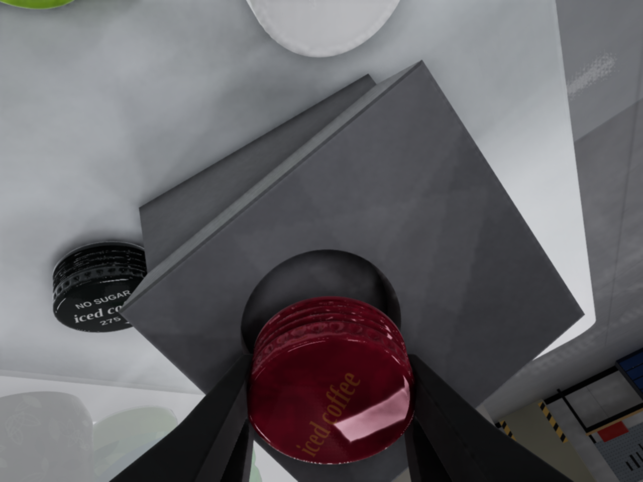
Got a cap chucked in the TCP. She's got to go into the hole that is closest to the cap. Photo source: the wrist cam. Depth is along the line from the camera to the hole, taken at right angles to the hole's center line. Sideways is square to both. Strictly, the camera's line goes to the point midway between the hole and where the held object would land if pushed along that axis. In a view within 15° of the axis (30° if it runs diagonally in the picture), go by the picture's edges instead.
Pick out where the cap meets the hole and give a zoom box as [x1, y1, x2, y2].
[190, 152, 520, 482]
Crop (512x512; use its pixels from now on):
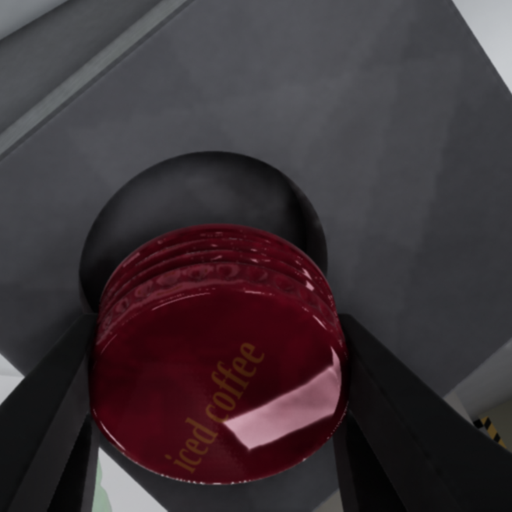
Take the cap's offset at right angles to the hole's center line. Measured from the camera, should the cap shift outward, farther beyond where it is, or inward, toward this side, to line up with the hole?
Inward
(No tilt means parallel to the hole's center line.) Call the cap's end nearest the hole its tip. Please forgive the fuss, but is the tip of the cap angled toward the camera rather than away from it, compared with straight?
Yes
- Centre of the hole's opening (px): [207, 275]
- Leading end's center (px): [216, 317]
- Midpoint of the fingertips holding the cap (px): [216, 342]
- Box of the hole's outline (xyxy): [78, 151, 326, 391]
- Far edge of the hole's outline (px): [256, 375]
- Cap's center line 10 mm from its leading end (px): [218, 361]
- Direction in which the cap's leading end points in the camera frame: [-0.01, -0.42, 0.91]
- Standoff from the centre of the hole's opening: 5.2 mm
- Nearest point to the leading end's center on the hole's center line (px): [214, 287]
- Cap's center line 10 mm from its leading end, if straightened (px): [230, 347]
